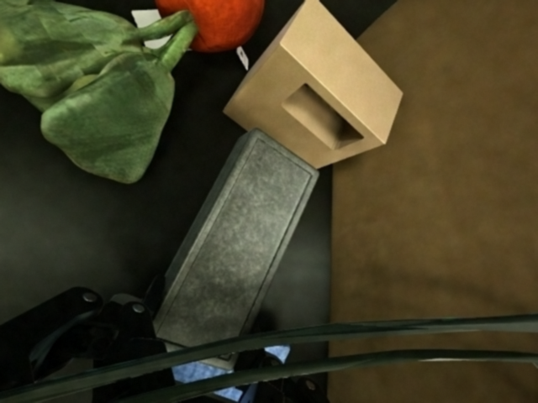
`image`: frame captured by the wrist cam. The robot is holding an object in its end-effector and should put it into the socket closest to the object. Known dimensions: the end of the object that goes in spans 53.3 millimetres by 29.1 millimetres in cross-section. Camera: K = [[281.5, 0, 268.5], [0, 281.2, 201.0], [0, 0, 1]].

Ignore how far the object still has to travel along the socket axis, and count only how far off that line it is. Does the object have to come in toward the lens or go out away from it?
in
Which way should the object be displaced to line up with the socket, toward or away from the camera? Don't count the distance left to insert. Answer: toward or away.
toward
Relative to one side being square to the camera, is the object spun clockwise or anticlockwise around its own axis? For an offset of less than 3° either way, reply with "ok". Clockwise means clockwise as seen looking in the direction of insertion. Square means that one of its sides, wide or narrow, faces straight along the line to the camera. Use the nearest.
clockwise
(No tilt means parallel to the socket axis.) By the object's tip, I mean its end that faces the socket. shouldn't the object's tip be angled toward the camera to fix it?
no
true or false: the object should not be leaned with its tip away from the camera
false
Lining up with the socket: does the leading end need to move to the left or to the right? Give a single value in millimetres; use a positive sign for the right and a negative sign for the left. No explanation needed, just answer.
15.5
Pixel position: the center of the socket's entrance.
(321, 120)
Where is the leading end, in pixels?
(279, 153)
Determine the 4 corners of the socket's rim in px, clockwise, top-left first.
(279, 104), (305, 82), (365, 137), (333, 151)
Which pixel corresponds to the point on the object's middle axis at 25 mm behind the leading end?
(263, 186)
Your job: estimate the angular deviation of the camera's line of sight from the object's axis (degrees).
67
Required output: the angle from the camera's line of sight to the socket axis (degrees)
50
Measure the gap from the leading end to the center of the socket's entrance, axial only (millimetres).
35.1
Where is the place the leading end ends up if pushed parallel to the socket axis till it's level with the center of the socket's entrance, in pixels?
(299, 114)
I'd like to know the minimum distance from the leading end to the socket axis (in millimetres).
16.1
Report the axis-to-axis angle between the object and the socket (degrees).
8
